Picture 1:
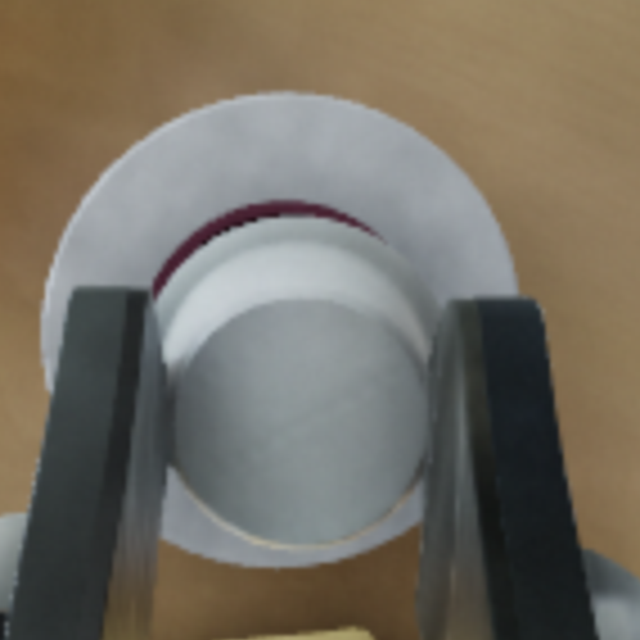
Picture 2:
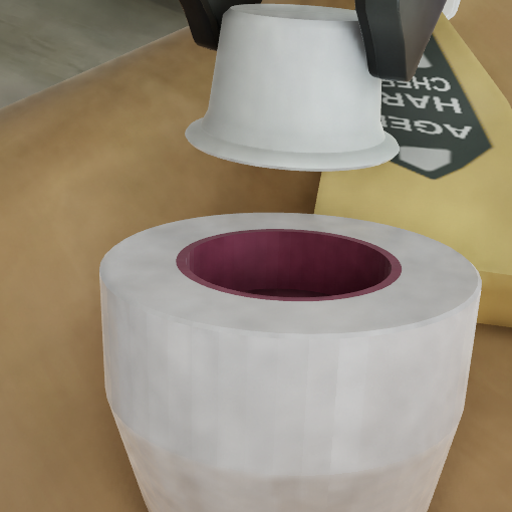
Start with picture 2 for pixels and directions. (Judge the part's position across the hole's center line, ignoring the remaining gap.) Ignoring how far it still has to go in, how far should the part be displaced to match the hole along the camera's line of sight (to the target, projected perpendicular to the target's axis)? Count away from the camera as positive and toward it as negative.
+2 mm
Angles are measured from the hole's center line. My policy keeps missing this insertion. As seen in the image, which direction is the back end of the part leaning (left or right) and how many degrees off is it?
Right, 3 degrees
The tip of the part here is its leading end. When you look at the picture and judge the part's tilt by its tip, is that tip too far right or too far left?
The tip is too far left.
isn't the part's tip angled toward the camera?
no
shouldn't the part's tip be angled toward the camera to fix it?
yes
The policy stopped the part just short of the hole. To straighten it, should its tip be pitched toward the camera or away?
Its tip should be pitched toward the camera.
